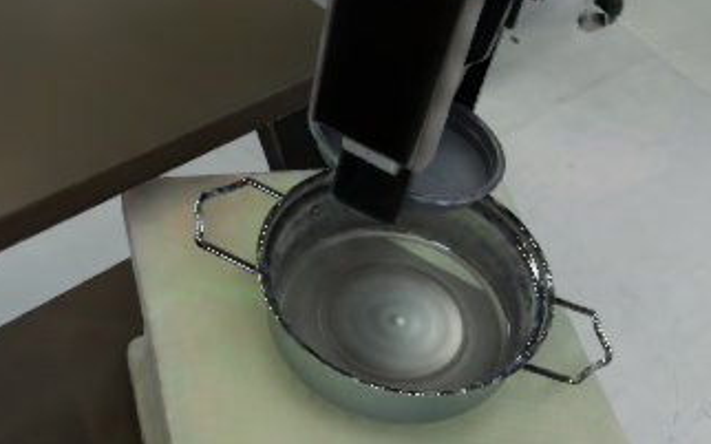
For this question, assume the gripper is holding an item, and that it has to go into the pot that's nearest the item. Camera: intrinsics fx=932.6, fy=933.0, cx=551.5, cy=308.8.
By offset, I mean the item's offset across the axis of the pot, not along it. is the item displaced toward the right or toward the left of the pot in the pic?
toward the left
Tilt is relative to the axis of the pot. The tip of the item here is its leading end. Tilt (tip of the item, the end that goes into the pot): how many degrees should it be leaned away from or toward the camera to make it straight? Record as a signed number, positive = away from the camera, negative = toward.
8°
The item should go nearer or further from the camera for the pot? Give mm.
Nearer, 30 mm.
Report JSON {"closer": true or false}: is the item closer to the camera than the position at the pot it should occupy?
{"closer": false}
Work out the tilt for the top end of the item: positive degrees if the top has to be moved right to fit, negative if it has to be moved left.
-2°
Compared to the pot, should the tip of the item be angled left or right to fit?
Right.
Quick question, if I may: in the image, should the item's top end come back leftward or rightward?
It should come back 2° leftward.
